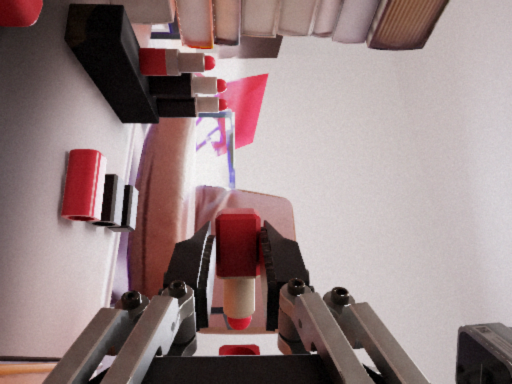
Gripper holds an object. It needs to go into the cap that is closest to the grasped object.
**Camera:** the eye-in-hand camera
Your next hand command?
Shift the object 4.4 mm closer to the camera. Then slide it straight in.
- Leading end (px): (239, 328)
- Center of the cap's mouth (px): (239, 357)
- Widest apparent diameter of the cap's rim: 34 px
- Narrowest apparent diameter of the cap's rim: 21 px
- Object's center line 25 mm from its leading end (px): (238, 280)
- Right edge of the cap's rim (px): (256, 356)
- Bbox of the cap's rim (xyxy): [222, 347, 256, 368]
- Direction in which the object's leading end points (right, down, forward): [0.00, 0.99, 0.13]
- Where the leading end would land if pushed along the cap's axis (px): (239, 351)
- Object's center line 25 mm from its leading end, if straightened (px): (239, 280)
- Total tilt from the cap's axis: 1.7°
